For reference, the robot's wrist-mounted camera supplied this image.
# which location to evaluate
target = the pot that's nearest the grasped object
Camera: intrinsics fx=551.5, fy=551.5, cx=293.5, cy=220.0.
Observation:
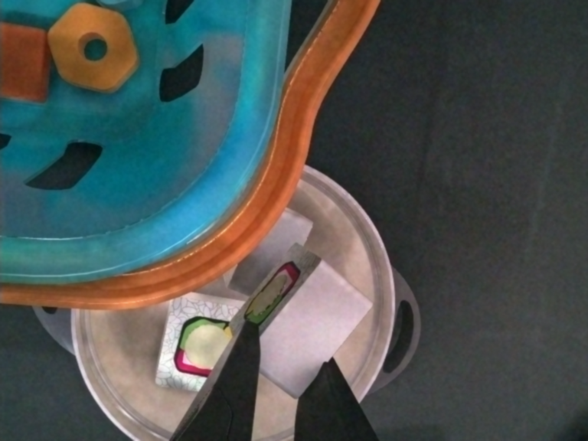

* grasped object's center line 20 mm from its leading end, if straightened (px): (297, 315)
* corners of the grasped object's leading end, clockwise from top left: (295, 241), (338, 278), (274, 358), (228, 323)
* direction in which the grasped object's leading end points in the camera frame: [-0.21, -0.10, 0.97]
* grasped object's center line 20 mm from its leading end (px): (296, 315)
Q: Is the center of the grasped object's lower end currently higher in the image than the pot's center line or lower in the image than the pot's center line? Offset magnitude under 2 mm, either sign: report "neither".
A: higher
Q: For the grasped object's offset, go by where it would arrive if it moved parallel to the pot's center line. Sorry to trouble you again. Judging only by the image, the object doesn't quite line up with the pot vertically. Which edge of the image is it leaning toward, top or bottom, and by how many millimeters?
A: Top, 5 mm
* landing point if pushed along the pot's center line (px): (282, 297)
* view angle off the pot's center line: 17°
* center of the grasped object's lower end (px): (284, 300)
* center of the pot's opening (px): (243, 314)
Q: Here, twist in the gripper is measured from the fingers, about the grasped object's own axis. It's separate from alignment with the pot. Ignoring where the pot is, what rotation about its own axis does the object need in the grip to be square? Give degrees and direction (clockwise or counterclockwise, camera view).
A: 13° counterclockwise
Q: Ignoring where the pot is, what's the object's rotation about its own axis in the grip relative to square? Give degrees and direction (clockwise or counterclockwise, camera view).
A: 13° clockwise
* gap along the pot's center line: 4 mm
